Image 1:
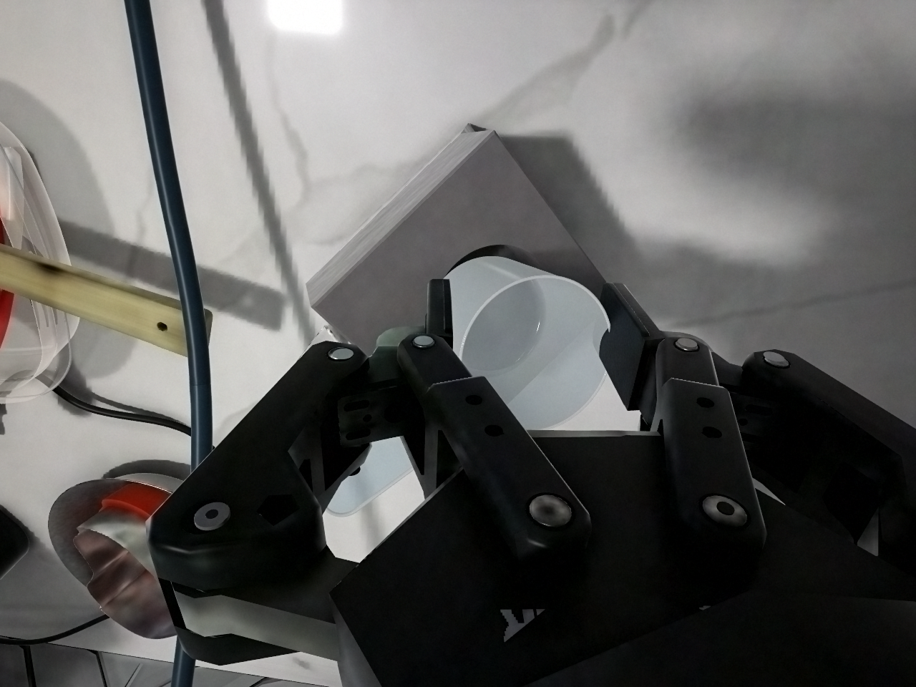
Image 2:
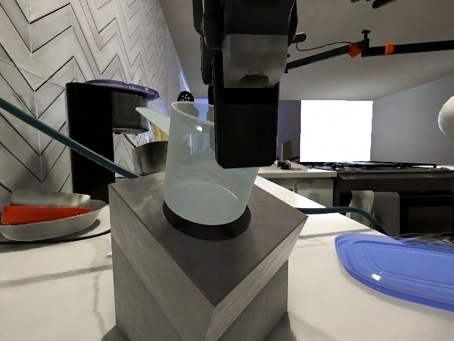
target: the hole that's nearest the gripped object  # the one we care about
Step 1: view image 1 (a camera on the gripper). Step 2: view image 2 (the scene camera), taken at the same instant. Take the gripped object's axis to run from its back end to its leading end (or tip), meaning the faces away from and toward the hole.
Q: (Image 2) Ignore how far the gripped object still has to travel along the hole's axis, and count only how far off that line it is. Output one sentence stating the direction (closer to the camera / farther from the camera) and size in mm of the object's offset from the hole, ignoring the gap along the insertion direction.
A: The object is 4.3 mm farther from the camera.
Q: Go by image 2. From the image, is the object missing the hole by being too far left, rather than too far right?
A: Yes
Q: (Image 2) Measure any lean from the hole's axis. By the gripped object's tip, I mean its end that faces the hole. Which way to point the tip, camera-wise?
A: Away from the camera.
